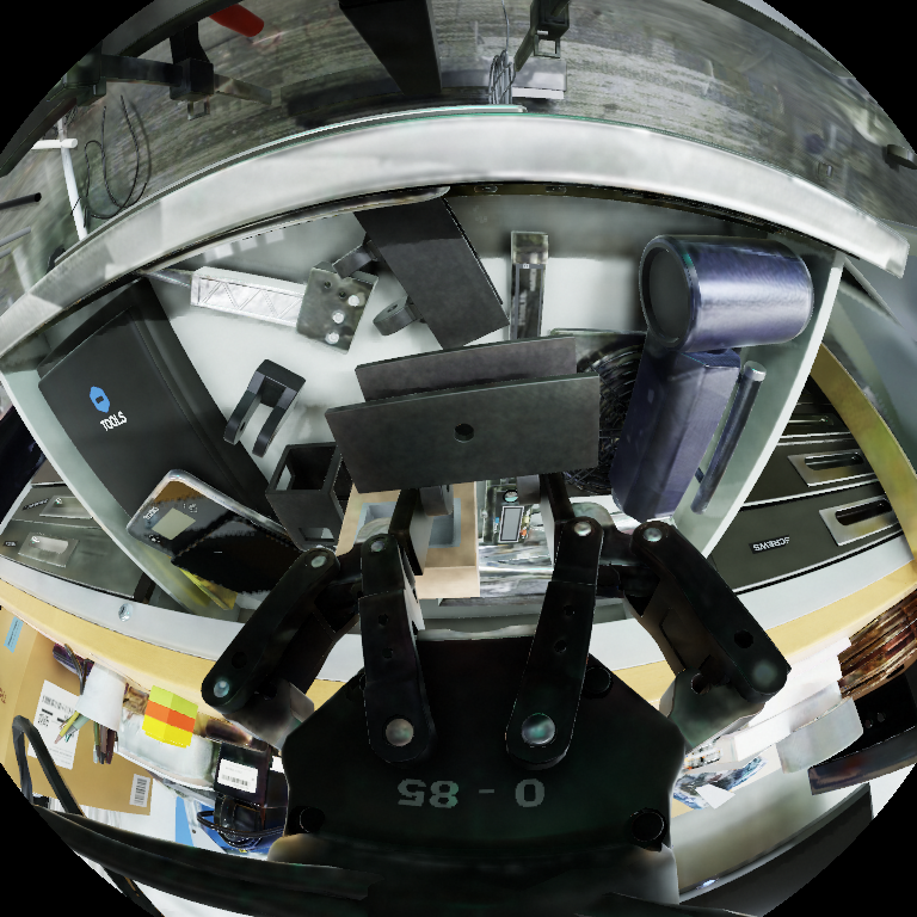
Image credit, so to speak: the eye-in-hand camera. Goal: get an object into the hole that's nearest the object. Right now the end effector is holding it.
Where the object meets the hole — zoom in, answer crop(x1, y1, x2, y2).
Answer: crop(280, 250, 720, 690)
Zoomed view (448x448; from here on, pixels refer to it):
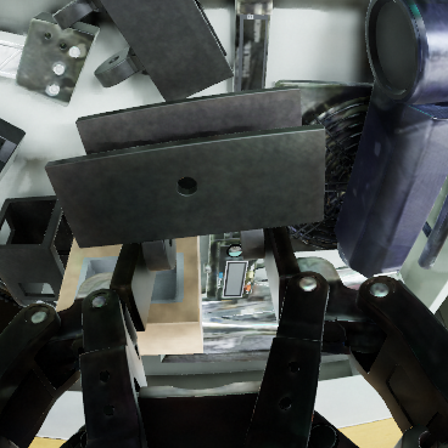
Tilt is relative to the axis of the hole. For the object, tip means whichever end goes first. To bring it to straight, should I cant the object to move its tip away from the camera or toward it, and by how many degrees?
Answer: Tip away from the camera, 5°
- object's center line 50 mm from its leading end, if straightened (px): [200, 143]
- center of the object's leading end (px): [209, 257]
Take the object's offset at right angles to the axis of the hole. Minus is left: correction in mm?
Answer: -34.1 mm
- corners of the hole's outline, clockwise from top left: [88, 260], [177, 255], [176, 299], [79, 302]
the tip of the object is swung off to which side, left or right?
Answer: right
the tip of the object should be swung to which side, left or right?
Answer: left
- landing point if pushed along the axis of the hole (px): [211, 299]
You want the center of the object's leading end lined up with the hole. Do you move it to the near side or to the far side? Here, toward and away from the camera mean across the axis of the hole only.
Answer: far side
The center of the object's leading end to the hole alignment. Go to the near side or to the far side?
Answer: far side
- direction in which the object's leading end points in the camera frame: [0.18, 0.77, 0.61]
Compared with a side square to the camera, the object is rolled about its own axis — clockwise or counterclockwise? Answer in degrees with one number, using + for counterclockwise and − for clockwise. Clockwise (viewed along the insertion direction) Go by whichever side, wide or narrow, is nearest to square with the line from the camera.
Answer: -7
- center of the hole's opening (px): [129, 279]
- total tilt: 6°
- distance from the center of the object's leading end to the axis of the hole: 39.7 mm
